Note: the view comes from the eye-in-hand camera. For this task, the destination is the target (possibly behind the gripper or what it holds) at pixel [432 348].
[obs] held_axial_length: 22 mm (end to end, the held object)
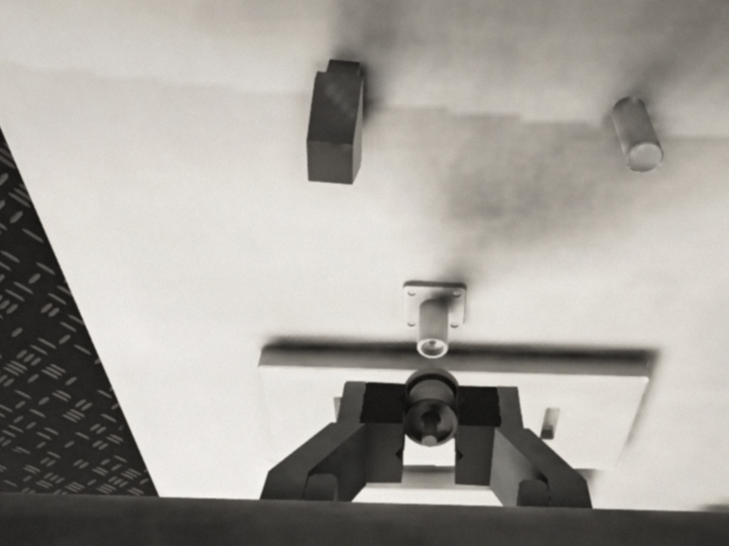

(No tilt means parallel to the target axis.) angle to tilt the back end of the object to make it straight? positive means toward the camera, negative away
-22°

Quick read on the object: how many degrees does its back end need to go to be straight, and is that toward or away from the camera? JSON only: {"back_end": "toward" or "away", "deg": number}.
{"back_end": "away", "deg": 22}

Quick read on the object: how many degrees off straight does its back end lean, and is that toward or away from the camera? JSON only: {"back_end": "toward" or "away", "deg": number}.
{"back_end": "toward", "deg": 22}

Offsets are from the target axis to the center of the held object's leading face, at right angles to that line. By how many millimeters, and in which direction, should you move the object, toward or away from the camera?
2 mm toward the camera
